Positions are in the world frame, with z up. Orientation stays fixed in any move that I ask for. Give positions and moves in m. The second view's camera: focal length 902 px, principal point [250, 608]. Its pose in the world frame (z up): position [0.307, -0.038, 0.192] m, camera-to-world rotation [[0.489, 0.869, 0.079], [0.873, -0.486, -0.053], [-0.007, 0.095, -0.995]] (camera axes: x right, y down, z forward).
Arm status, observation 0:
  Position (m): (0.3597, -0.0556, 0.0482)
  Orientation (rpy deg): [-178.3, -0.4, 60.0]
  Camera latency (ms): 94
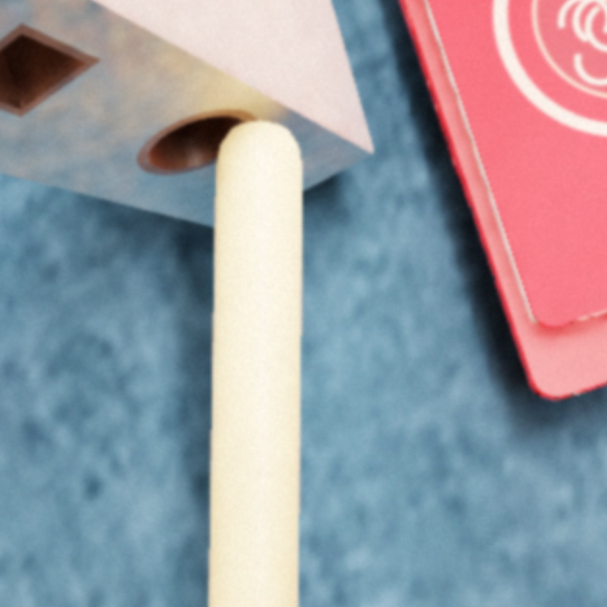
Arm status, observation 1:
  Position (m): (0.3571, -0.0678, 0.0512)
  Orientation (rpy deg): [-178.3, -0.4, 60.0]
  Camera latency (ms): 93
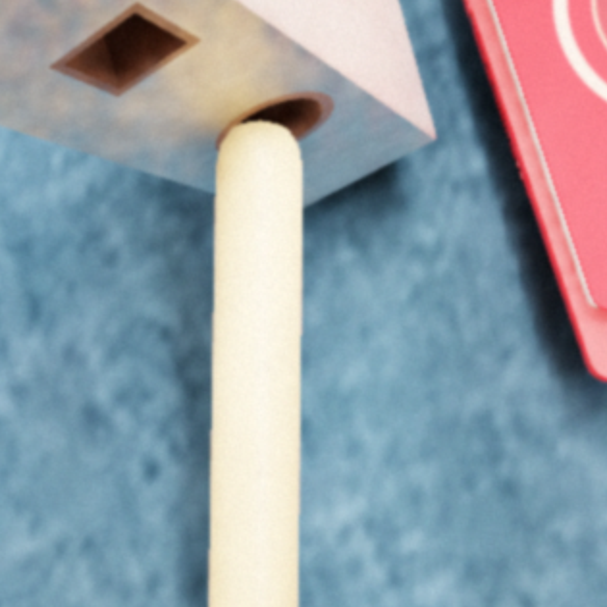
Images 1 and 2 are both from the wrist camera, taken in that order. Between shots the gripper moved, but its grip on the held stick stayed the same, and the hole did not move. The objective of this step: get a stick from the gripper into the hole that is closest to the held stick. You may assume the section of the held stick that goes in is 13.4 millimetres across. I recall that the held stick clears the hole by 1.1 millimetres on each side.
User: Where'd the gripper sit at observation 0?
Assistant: (0.3597, -0.0556, 0.0482)
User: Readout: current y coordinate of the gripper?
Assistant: -0.0678 m
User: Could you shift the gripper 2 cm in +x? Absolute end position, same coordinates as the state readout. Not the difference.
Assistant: (0.3771, -0.0678, 0.0512)
